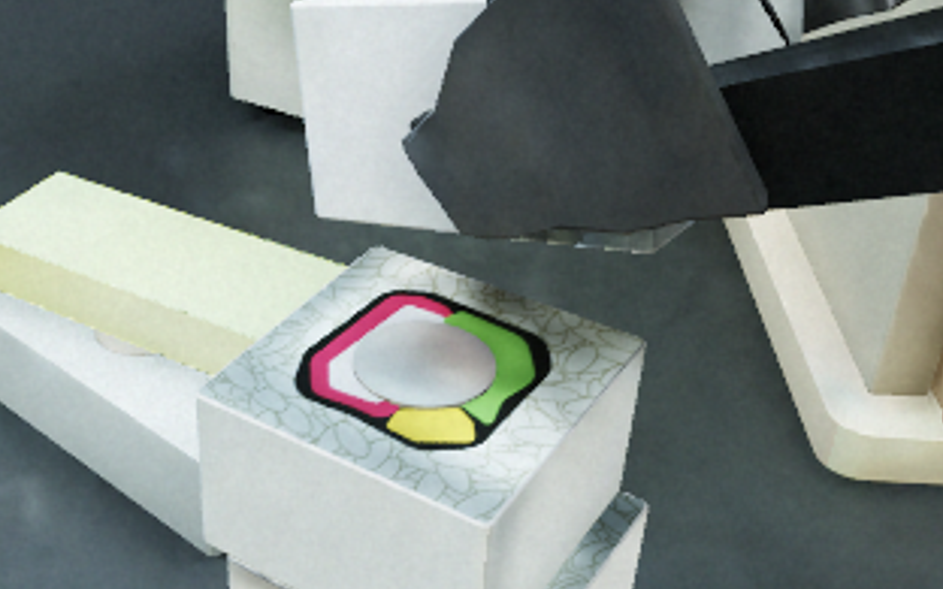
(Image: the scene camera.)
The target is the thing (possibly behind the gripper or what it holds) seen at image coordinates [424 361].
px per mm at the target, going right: 9.0
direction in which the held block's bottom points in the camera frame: [0.15, 0.92, 0.35]
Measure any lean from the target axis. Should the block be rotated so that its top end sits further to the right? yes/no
yes
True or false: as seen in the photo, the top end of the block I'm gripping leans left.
True
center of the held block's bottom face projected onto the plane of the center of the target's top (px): (539, 331)
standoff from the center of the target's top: 0.019 m
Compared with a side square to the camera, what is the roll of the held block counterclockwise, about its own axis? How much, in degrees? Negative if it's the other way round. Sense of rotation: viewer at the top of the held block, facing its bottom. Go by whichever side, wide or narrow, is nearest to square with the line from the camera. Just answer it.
-29.0
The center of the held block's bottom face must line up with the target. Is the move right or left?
left
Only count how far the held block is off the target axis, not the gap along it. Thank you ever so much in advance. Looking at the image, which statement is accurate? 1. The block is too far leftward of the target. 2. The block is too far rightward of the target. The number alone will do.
2
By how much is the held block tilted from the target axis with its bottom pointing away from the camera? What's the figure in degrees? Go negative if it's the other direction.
-12.2
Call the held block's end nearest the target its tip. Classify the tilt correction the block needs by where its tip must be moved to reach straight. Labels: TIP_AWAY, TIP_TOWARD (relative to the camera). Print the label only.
TIP_AWAY
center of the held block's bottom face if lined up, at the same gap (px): (433, 214)
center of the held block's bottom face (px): (557, 186)
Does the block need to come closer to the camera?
Yes.
